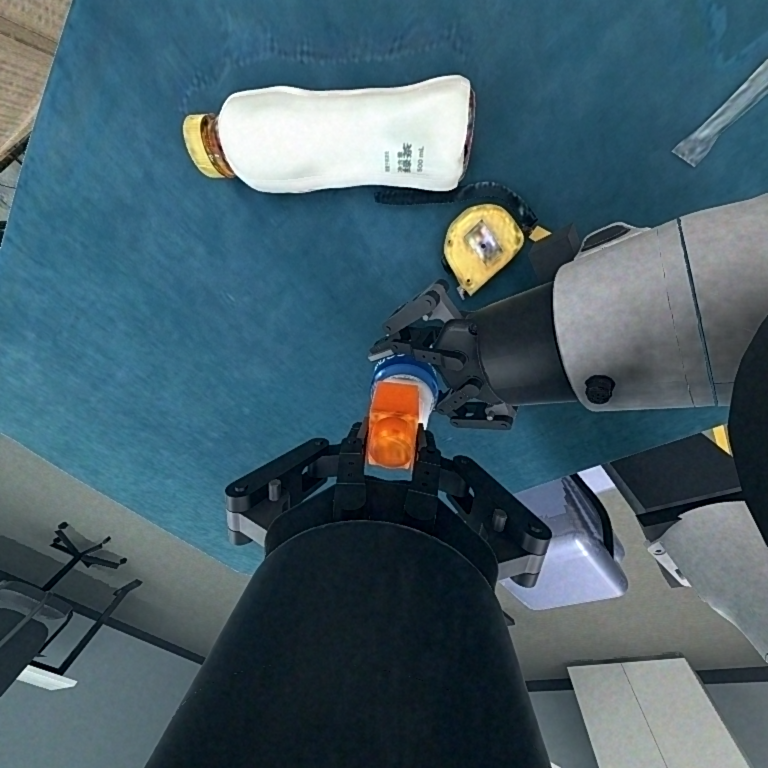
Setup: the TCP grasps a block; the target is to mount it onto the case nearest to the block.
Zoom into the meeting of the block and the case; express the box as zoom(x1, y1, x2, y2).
zoom(290, 350, 460, 520)
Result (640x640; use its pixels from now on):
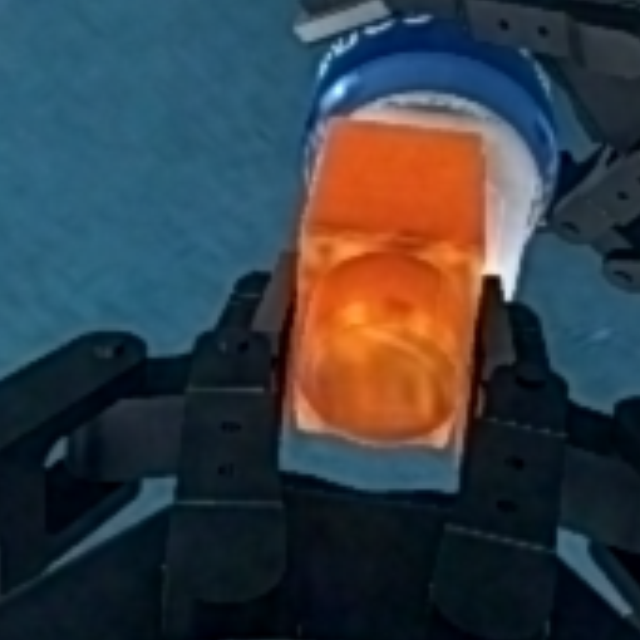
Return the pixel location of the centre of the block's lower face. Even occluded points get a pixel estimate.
(391, 256)
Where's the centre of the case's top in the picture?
(419, 250)
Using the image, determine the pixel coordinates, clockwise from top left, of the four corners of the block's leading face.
(330, 114), (483, 131), (445, 381), (311, 365)
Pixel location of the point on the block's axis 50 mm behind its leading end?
(372, 426)
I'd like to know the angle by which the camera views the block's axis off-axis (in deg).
34°
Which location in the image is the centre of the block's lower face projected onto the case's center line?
(416, 278)
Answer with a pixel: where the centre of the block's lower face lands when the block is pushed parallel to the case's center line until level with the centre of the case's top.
(395, 229)
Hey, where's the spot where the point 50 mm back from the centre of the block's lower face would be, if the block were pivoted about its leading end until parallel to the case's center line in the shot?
(363, 444)
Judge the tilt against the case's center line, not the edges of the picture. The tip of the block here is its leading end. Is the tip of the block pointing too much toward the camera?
No
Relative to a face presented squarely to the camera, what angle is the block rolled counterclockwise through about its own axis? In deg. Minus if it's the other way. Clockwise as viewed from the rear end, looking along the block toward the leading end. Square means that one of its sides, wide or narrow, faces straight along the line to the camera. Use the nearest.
0
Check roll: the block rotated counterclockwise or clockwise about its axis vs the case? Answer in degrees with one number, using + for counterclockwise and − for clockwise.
0
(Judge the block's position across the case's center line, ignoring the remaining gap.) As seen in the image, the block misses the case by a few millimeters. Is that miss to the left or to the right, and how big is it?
To the left, 5.6 mm
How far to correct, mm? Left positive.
-5.6 mm
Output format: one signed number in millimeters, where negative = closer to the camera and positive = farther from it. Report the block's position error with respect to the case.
-4.8
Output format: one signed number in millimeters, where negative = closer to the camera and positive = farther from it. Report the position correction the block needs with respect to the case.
4.8
